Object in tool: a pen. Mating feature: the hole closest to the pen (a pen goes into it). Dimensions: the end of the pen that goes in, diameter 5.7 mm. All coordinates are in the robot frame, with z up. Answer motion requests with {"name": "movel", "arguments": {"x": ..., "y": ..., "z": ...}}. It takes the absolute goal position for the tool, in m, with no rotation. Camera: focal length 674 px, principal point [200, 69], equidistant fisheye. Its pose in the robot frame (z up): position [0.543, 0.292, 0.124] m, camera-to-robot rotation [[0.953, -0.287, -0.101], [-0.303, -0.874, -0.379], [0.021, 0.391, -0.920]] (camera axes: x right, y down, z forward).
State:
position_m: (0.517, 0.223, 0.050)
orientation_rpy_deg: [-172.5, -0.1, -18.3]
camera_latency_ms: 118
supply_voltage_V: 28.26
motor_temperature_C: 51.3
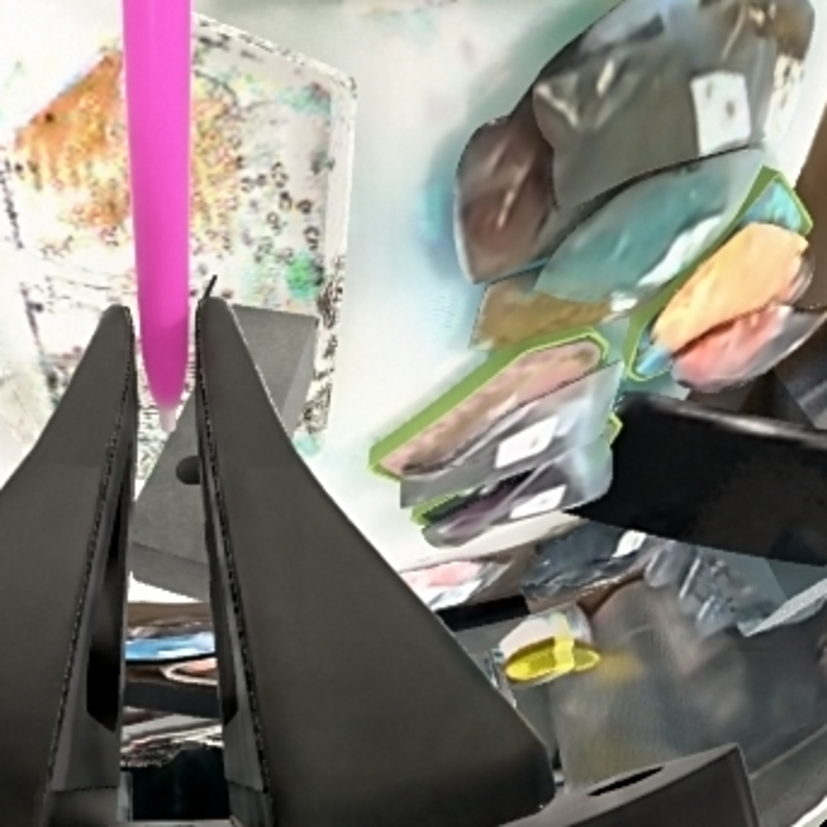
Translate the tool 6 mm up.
{"name": "movel", "arguments": {"x": 0.517, "y": 0.223, "z": 0.056}}
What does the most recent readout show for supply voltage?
28.26 V
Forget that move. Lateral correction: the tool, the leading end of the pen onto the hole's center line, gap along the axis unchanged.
{"name": "movel", "arguments": {"x": 0.520, "y": 0.222, "z": 0.052}}
